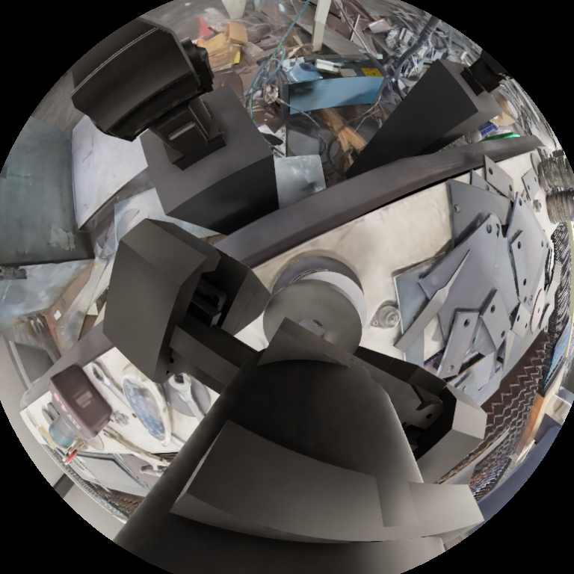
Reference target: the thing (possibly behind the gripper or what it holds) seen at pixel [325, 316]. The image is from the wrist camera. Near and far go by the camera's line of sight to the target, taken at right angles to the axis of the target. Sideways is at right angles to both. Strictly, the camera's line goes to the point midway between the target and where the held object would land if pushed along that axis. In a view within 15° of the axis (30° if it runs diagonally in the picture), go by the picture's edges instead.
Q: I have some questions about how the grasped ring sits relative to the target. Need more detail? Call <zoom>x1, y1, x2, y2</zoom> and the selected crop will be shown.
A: <zoom>230, 190, 440, 400</zoom>
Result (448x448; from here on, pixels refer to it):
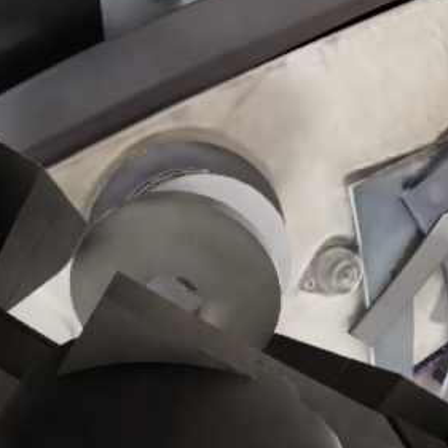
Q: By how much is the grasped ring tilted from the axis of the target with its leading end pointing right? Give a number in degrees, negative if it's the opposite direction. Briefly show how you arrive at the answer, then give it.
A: Leading end at (175, 290)
10 mm back along its center line: (170, 304)
If it were straight, that would be at (179, 299)
The difference has a component of 10.3 px left
At about 2.99 px/mm, that's 10.3 / 2.99 = 3.4 mm
Its tail end leans asin(3.4 / 10) = 20° that way, so its leading end points right
Final answer: 20
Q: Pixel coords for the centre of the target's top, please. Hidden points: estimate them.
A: (203, 269)
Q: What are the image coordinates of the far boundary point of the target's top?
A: (241, 343)
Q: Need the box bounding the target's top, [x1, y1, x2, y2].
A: [107, 174, 292, 355]
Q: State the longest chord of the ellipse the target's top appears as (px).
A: 188
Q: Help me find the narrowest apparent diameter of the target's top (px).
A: 176
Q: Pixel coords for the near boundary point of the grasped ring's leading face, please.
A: (124, 200)
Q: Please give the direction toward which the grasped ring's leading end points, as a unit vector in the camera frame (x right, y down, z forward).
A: [0.27, -0.33, 0.90]
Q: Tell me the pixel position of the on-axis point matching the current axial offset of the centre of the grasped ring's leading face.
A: (211, 282)
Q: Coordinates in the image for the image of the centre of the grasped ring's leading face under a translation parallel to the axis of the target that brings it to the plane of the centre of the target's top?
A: (170, 277)
